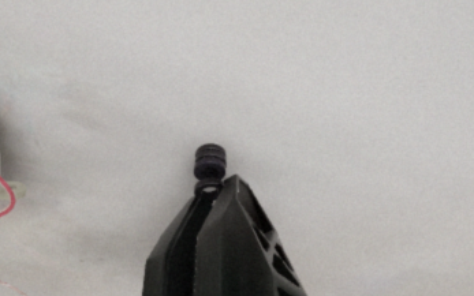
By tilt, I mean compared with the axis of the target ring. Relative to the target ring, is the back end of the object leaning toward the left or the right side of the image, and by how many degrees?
Toward the right side, 6 degrees
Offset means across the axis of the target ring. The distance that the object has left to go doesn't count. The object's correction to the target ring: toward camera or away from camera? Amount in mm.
Toward camera, 5 mm.
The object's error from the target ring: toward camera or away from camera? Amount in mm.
Away from camera, 5 mm.
